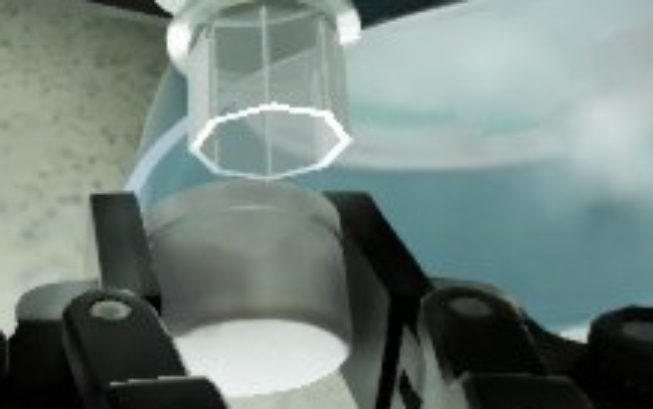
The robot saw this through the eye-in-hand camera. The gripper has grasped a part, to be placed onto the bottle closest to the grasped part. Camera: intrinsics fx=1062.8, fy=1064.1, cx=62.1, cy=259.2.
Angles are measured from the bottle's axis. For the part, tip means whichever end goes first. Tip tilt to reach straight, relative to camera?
3° toward the camera.

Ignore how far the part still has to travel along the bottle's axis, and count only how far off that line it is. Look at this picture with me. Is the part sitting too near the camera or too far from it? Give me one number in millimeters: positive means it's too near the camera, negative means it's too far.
+7.4 mm

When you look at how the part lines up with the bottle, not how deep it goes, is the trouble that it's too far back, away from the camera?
No

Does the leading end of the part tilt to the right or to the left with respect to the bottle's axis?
Left

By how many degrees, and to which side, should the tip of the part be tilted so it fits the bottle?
3° to the right
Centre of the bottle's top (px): [269, 145]
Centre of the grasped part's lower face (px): [234, 229]
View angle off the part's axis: 62°
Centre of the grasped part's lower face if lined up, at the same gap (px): [275, 246]
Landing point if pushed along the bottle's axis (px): [230, 125]
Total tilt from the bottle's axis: 4°
